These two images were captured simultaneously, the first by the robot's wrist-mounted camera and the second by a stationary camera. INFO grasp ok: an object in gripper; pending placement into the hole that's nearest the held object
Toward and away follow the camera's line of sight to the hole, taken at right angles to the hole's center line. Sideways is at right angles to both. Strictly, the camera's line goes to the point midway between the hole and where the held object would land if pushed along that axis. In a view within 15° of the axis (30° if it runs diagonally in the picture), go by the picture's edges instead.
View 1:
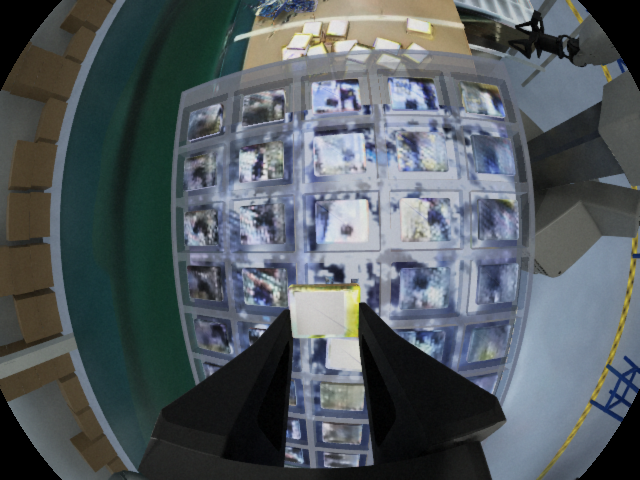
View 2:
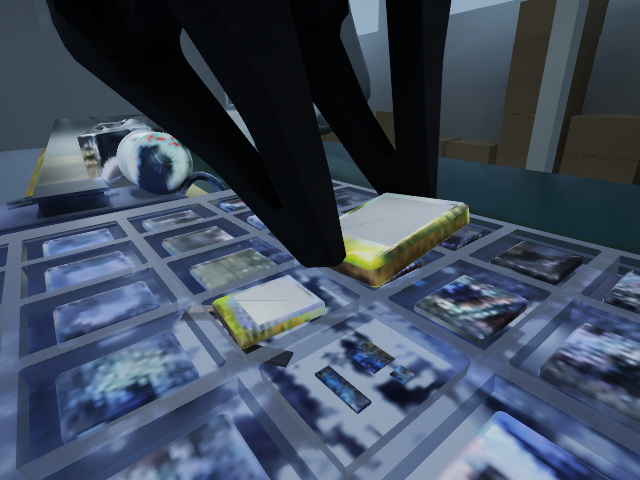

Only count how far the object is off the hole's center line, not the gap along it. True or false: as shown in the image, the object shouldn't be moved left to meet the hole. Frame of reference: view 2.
False
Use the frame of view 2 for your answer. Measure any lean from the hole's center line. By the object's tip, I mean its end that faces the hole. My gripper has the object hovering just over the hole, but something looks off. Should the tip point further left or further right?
Further left.
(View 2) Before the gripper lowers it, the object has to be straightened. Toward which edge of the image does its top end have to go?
Right
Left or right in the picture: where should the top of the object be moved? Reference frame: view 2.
Right
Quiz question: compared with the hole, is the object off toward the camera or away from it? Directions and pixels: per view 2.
Away from it
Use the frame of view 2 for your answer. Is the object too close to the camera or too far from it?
Too far
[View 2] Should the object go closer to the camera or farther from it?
Closer
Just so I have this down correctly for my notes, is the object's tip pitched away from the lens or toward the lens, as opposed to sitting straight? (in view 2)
Away
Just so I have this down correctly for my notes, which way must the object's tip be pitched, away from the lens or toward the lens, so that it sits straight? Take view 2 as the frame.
Toward
